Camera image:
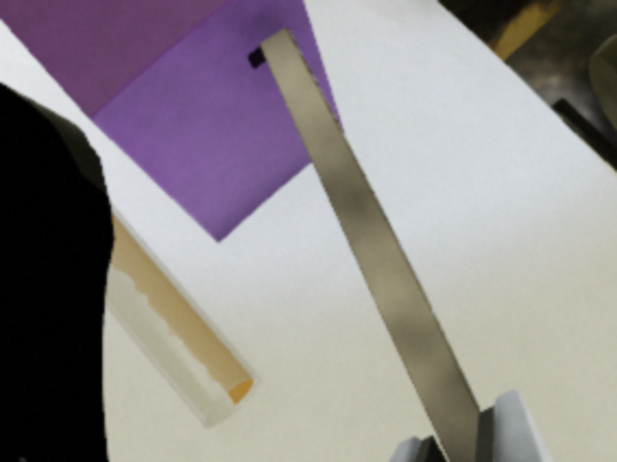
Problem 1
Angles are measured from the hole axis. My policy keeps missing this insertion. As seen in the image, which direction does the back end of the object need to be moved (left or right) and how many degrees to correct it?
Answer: Right, 17 degrees
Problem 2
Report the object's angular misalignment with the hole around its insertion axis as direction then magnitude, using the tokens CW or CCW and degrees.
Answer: CCW 12
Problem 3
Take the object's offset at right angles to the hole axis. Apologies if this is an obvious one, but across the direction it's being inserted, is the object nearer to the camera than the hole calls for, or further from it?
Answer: nearer
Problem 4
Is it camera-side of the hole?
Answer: Yes.
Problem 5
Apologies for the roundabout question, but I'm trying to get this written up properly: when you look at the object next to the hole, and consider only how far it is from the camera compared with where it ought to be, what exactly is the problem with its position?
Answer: It's too close to the camera
